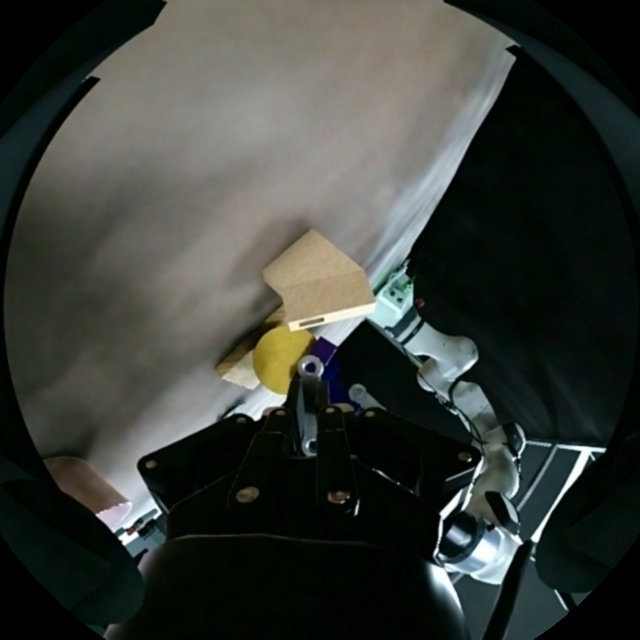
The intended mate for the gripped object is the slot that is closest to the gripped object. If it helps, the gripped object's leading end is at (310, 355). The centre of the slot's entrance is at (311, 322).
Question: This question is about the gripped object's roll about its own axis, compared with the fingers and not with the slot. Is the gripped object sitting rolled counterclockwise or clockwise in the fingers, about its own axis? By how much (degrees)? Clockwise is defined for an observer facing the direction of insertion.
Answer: counterclockwise, 10°
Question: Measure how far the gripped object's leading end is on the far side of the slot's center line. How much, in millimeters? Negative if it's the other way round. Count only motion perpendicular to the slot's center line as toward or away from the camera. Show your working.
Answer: Leading end at (310, 355), slot at (311, 322)
Gap along the axis ≈ 20.3 mm
Pushed straight in, it lands at (303, 328)
Its miss has a component of 3.6 px to the far side
Scale that way ≈ 0.6 px/mm
Offset = 3.6 / 0.6 = 6.0 mm
Final answer: +6.0
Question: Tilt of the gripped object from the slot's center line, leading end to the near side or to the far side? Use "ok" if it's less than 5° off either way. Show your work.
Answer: If it were straight, the gripped object would be seen about 73° from end-on
It's seen about 82° from end-on
Its back end leans 82 - 73 = 9° to the far side, so its leading end points to the near side
Final answer: near side
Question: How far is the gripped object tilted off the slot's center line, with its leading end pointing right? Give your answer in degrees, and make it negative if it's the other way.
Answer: +11
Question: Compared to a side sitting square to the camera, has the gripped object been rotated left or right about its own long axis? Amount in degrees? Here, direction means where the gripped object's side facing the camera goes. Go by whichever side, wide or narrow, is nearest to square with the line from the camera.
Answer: left, 13°
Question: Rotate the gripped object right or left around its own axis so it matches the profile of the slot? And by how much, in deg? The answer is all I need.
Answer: right, 12°
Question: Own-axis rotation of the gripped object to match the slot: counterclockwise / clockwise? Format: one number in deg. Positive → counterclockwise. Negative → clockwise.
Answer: -12
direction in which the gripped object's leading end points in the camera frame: [-0.05, -0.96, 0.26]
